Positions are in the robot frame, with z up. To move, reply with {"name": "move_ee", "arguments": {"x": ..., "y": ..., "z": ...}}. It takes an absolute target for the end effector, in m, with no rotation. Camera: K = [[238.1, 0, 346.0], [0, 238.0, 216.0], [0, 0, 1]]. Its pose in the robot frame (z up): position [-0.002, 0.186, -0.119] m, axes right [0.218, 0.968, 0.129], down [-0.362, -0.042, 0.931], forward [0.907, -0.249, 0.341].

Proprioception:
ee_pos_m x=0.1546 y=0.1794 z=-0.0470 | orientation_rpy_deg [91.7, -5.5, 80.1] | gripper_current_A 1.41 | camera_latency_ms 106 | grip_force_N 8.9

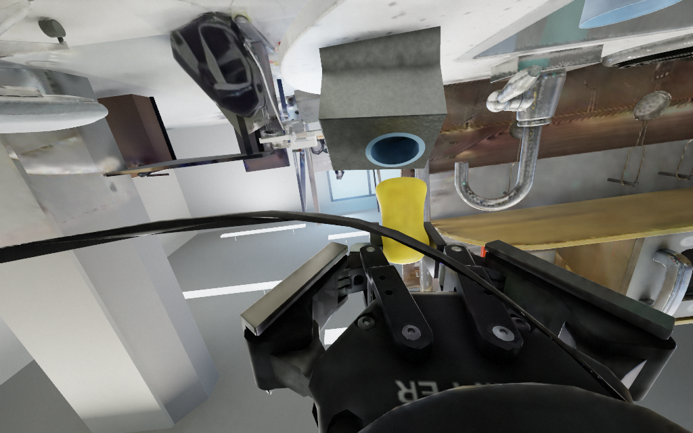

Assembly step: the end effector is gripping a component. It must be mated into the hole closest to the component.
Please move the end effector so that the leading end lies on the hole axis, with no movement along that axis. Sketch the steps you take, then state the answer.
Now at x=0.1546 y=0.1794 z=-0.0470
Move by x=-0.0003 y=-0.0027 z=-0.0002
x: 0.1546 - 0.0003 = 0.1543
y: 0.1794 - 0.0027 = 0.1767
z: -0.0470 - 0.0002 = -0.0472
Answer: {"name": "move_ee", "arguments": {"x": 0.1543, "y": 0.1767, "z": -0.0472}}
